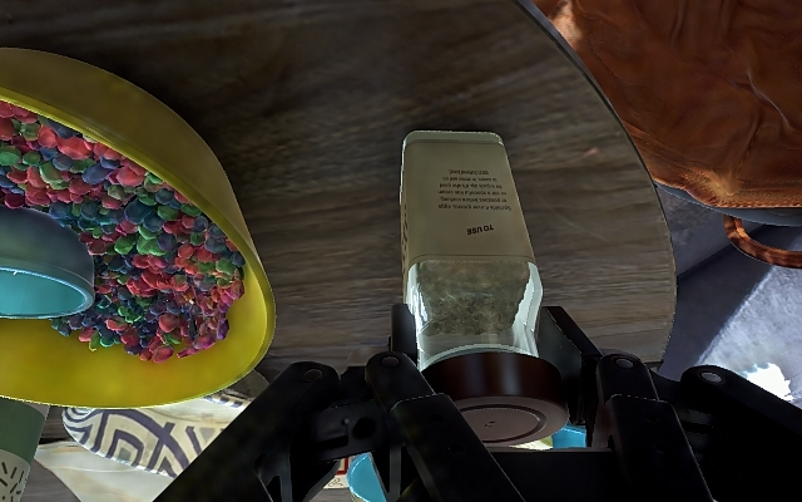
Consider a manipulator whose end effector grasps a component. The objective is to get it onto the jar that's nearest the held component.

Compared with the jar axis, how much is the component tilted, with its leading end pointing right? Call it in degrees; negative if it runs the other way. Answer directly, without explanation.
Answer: 2

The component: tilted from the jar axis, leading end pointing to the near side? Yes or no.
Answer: yes

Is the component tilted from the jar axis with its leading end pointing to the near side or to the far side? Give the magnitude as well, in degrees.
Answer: near side, 4 degrees

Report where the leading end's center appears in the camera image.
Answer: [485, 384]

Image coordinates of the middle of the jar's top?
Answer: [477, 377]

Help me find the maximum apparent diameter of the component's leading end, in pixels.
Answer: 149 px

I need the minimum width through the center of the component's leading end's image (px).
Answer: 60 px

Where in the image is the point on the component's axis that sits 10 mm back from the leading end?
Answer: [489, 417]

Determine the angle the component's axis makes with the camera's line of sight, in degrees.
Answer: 67 degrees

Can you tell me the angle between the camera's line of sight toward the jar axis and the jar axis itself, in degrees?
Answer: 62 degrees

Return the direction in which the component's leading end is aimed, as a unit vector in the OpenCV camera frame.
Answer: [0.00, -0.78, 0.62]

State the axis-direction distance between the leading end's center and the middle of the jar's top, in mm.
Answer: 2 mm

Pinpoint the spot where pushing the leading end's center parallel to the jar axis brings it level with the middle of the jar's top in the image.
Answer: [484, 378]

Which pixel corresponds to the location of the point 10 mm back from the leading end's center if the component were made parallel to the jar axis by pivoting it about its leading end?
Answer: [490, 416]
